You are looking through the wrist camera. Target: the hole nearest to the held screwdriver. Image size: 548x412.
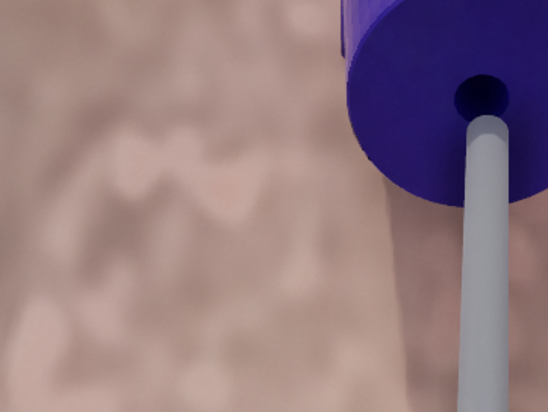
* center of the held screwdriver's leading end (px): [487, 132]
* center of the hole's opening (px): [481, 99]
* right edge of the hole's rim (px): [509, 94]
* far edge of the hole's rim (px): [485, 123]
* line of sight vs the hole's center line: 33°
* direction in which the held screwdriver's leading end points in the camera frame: [0.02, -0.76, 0.65]
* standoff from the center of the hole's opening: 3.2 mm
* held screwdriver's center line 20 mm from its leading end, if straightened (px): [503, 233]
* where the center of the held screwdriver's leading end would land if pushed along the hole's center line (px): [485, 118]
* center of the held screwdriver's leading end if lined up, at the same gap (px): [484, 114]
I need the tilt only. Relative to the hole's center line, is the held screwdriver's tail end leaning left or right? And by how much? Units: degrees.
6° left
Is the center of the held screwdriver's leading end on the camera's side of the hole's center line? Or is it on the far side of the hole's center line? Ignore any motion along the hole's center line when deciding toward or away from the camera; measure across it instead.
far side
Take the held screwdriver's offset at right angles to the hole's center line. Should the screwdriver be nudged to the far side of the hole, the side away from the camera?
No
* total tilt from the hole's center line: 6°
